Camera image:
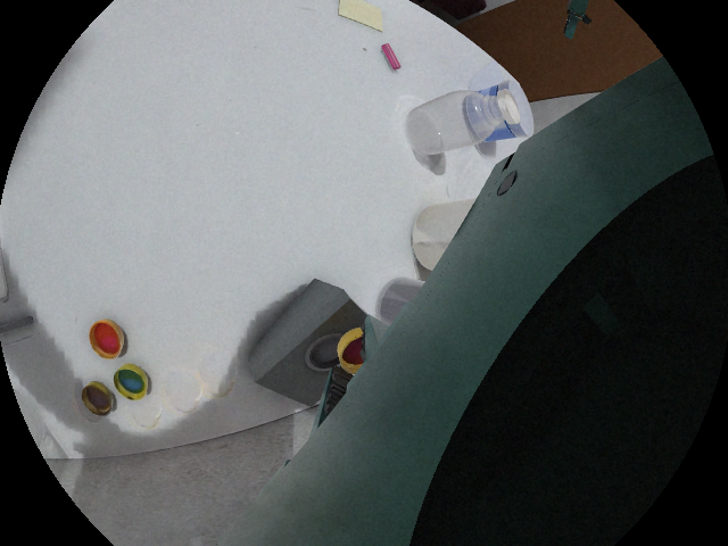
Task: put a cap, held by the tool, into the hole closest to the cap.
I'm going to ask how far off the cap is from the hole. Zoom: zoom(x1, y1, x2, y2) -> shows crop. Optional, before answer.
zoom(270, 270, 410, 410)
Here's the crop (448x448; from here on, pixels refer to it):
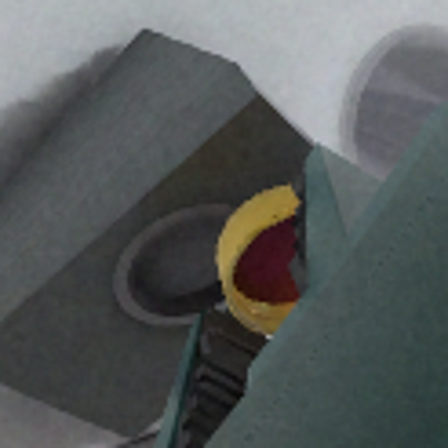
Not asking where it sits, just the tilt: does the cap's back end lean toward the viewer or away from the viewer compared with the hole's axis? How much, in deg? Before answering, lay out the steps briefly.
If it were straight, the cap would be seen about 49° from end-on
It's seen about 38° from end-on
Its back end leans 49 - 38 = 11° toward the viewer, so its leading end points away from the viewer
Answer: Toward, 11°
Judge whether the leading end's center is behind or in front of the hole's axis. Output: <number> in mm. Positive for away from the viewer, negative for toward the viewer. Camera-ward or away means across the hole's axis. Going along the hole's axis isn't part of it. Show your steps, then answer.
Leading end at [283, 243], hole at [193, 268]
Gap along the axis ≈ 18.4 mm
Pushed straight in, it lands at [244, 182]
Its miss has a component of 50.5 px toward the viewer
Scale that way ≈ 3.5 px/mm
Offset = 50.5 / 3.5 = 14.4 mm
Answer: -14.4
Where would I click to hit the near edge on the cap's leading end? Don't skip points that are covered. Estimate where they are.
[257, 191]
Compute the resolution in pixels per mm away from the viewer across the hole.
3.3
